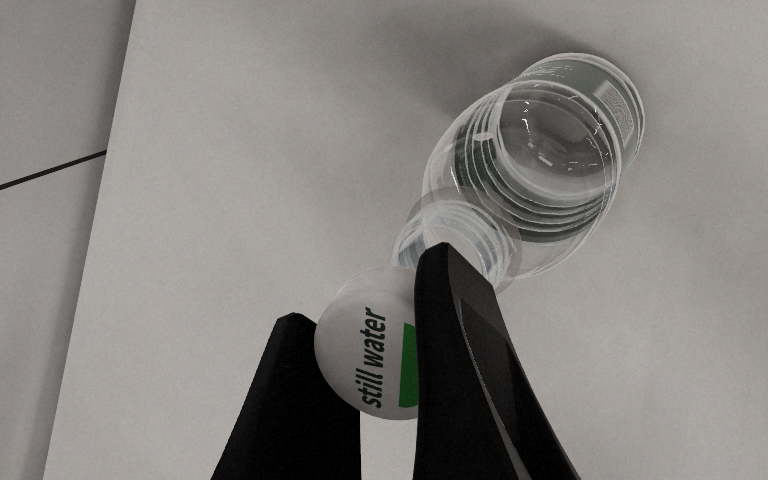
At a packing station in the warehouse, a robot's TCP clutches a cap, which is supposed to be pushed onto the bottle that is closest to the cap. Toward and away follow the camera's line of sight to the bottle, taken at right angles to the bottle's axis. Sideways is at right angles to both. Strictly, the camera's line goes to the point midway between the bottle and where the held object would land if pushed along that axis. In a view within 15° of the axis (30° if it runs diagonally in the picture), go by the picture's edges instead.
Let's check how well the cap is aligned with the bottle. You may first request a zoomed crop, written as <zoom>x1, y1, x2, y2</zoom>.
<zoom>290, 180, 540, 430</zoom>
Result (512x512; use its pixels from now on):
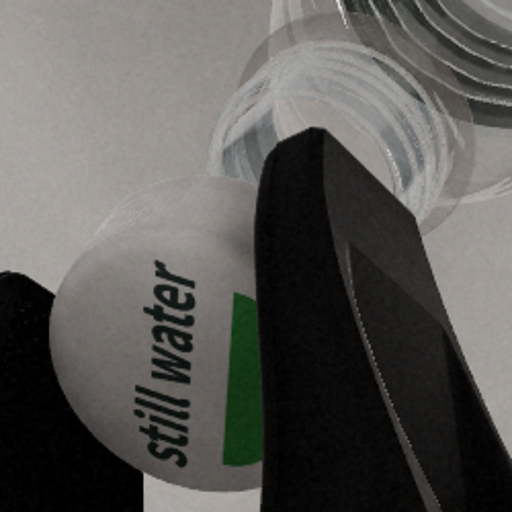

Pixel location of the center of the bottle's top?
[301, 187]

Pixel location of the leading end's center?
[223, 307]

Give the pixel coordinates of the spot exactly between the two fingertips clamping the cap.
[185, 268]

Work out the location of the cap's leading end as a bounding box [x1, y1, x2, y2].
[86, 174, 369, 432]

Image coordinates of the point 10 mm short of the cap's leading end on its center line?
[194, 358]

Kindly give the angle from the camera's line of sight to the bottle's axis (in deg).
32°

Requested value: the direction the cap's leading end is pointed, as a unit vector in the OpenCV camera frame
[0.32, -0.40, 0.86]

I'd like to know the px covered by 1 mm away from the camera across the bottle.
7.2

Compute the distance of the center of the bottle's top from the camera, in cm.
17.0 cm

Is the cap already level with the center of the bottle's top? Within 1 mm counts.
no

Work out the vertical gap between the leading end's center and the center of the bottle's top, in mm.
22 mm

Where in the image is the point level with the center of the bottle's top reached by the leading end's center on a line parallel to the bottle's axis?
[298, 221]

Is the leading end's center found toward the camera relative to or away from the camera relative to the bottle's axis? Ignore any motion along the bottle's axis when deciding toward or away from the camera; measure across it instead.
away

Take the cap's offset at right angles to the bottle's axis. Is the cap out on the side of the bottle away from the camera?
Yes

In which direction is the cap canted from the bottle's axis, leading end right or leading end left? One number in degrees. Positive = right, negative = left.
-6

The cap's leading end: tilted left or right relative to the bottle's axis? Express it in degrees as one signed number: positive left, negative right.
+6
